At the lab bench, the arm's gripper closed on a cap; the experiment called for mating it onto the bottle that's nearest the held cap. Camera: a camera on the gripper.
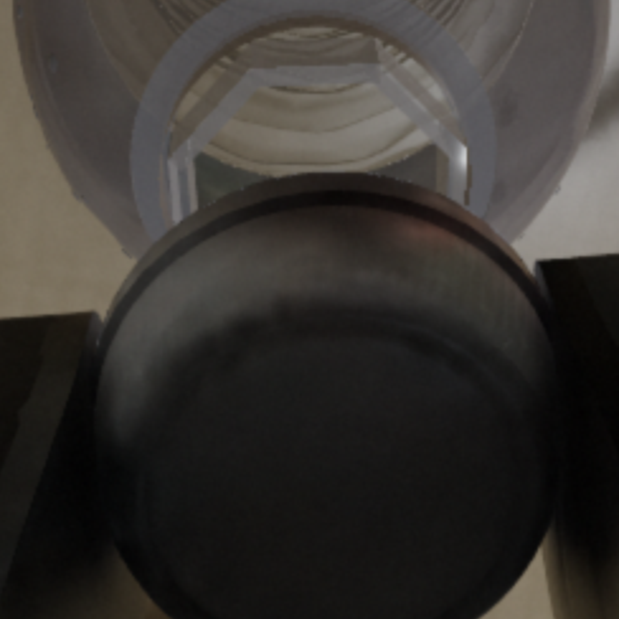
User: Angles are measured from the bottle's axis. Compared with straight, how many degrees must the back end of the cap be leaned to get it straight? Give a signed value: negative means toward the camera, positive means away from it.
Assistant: +2°
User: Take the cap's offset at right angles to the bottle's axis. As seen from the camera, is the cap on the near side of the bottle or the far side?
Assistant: far
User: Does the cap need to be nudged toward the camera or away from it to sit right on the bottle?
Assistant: Toward it
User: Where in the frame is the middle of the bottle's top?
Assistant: (318, 212)
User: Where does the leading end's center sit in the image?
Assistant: (326, 401)
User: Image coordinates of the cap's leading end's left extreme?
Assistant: (88, 417)
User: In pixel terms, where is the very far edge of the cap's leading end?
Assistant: (337, 587)
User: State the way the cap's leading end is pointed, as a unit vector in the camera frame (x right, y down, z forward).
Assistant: [-0.04, -0.54, 0.84]
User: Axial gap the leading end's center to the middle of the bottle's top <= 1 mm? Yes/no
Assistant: No
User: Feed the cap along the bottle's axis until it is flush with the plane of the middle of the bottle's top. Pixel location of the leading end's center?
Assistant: (316, 240)
